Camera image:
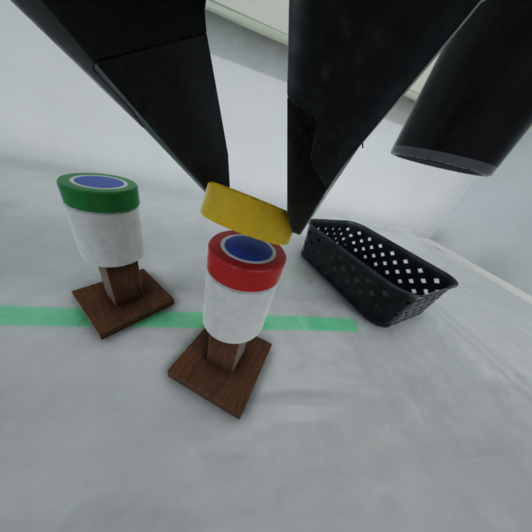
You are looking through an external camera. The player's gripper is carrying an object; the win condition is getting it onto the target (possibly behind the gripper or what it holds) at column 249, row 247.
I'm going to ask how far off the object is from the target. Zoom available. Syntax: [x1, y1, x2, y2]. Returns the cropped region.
[120, 140, 330, 350]
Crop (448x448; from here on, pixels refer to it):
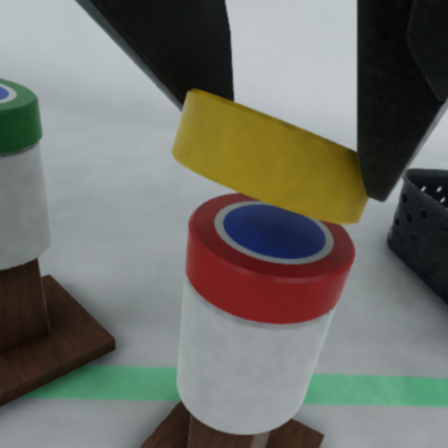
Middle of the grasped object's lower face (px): (268, 189)
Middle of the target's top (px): (275, 229)
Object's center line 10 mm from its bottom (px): (284, 143)
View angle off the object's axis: 84 deg
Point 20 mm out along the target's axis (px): (292, 149)
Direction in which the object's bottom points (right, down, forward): [-0.36, 0.90, 0.25]
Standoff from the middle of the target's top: 12.8 mm
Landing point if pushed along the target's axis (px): (258, 240)
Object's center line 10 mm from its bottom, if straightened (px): (276, 143)

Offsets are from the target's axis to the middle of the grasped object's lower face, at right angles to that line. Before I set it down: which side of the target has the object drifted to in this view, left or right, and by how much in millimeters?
Left, 3.4 millimeters

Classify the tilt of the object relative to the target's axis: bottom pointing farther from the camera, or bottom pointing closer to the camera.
Closer

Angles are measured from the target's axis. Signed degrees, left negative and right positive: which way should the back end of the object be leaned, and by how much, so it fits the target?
-8°

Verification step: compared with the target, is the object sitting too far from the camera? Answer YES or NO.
NO
